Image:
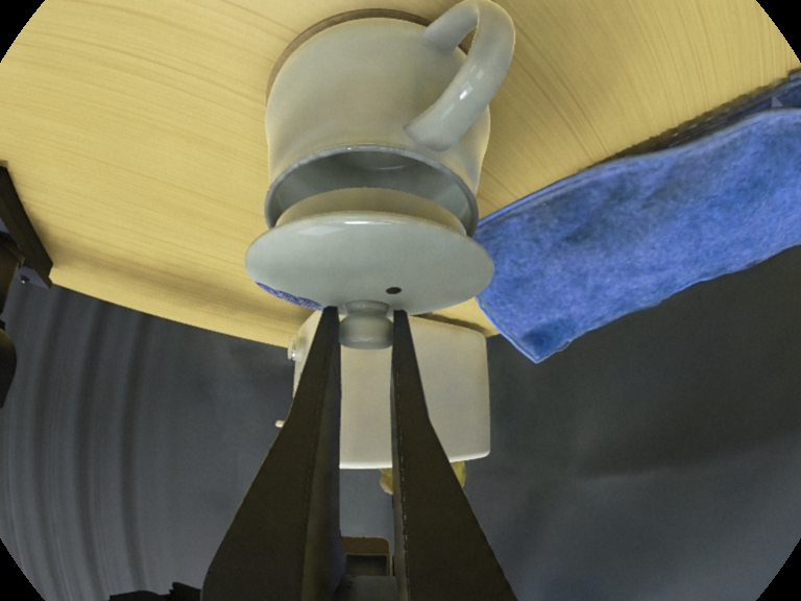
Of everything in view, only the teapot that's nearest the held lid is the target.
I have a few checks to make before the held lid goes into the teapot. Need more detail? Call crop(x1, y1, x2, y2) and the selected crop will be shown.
crop(170, 0, 560, 390)
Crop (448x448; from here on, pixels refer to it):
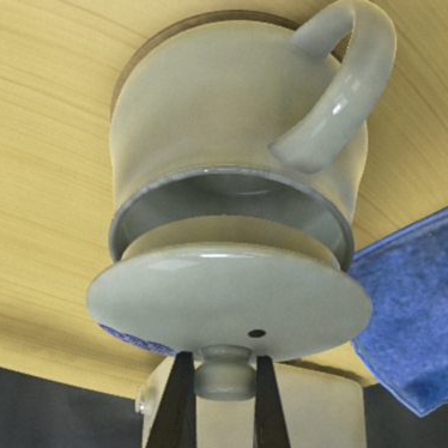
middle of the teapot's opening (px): (230,262)
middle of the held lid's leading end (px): (230,278)
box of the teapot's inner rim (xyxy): [115, 176, 347, 315]
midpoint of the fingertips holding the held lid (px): (227,385)
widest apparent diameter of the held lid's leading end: 220 px
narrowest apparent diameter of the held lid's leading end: 107 px
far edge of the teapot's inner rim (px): (227,315)
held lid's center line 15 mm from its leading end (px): (227,339)
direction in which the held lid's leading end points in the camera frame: [0.01, -0.95, 0.30]
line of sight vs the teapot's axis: 55°
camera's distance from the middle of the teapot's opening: 9.3 cm
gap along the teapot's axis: 6.6 mm
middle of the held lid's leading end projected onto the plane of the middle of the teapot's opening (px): (231,256)

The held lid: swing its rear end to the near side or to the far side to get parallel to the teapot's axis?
near side

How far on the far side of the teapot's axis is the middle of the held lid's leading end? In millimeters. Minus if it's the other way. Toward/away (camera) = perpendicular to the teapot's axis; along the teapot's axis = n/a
-2.8

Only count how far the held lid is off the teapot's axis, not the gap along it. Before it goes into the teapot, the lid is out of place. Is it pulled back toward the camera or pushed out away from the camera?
Pulled back
